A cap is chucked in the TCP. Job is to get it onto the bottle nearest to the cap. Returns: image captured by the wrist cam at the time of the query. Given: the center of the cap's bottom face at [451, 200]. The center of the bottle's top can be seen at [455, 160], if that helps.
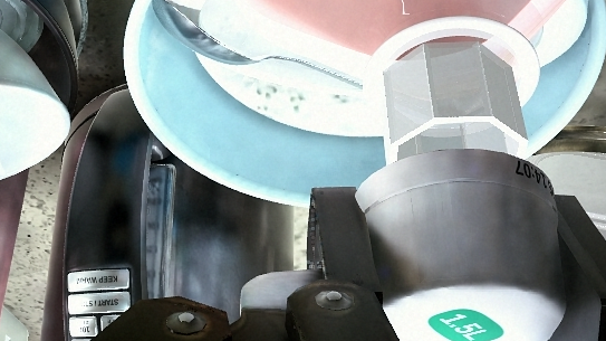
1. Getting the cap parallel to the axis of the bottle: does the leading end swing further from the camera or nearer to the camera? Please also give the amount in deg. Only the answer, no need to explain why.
Further, 5.6°

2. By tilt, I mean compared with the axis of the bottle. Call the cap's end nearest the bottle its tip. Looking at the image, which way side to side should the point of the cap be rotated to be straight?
Left

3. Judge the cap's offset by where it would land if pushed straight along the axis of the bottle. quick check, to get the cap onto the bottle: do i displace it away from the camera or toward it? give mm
away from the camera, 11 mm

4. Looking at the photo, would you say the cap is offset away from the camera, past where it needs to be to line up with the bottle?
No

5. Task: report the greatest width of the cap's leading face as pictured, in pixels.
200 px

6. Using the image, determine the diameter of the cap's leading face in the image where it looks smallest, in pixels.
97 px

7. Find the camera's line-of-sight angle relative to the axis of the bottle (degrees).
52.4°

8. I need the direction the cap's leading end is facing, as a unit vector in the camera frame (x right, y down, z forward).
[0.05, -0.83, 0.55]

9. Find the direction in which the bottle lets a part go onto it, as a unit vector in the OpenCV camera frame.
[0.05, -0.77, 0.64]

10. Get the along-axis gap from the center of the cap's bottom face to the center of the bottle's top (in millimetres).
17 mm

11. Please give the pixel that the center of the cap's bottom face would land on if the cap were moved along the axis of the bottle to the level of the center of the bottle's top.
[439, 121]

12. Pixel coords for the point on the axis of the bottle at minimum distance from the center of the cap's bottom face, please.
[468, 237]

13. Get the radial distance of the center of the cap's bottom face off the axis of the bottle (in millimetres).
12 mm
